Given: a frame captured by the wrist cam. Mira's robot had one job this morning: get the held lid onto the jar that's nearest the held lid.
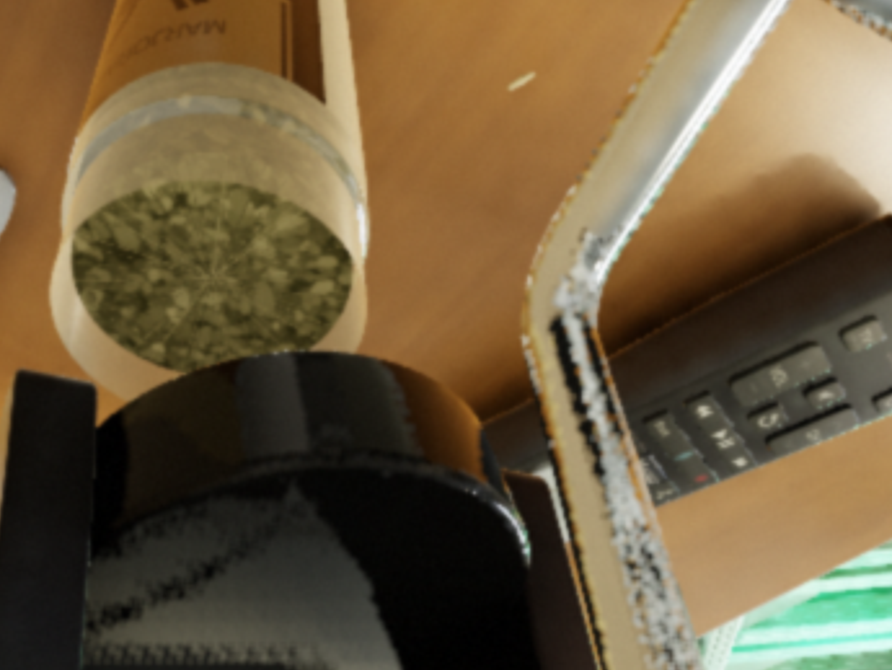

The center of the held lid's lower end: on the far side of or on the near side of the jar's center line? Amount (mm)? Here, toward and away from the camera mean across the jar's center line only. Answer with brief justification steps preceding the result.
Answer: Leading end at (276, 513), jar at (212, 277)
Gap along the axis ≈ 37.3 mm
Pushed straight on, it lands at (277, 283)
Its miss has a component of 2.2 px to the far side
Scale that way ≈ 5.98 px/mm
Offset = 2.2 / 5.98 = 0.4 mm
Final answer: far side, 0.4 mm
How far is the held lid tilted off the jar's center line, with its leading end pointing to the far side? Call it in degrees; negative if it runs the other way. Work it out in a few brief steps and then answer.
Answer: Leading end at (276, 513)
10 mm back along its center line: (291, 596)
If it were straight, that would be at (275, 598)
The difference has a component of 2.3 px to the near side
At about 5.45 px/mm, that's 2.3 / 5.45 = 0.4 mm
Its tail end leans asin(0.4 / 10) = 2° that way, so its leading end points to the far side
Final answer: 2
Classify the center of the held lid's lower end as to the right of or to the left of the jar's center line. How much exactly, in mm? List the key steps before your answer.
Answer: Leading end at (276, 513), jar at (212, 277)
Gap along the axis ≈ 37.3 mm
Pushed straight on, it lands at (277, 283)
Its miss has a component of 64.8 px right
Scale that way ≈ 7.6 px/mm
Offset = 64.8 / 7.6 = 8.5 mm
Final answer: right, 8.5 mm
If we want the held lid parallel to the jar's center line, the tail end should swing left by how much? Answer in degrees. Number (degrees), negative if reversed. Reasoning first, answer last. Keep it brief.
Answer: Leading end at (276, 513)
10 mm back along its center line: (291, 596)
If it were straight, that would be at (275, 598)
The difference has a component of 15.3 px right
At about 10.44 px/mm, that's 15.3 / 10.44 = 1.5 mm
Its tail end leans asin(1.5 / 10) = 9° that way, so its leading end points left
Final answer: 9
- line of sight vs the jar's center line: 39°
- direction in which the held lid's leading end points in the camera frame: [-0.14, -0.71, 0.69]
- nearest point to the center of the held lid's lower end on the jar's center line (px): (193, 508)
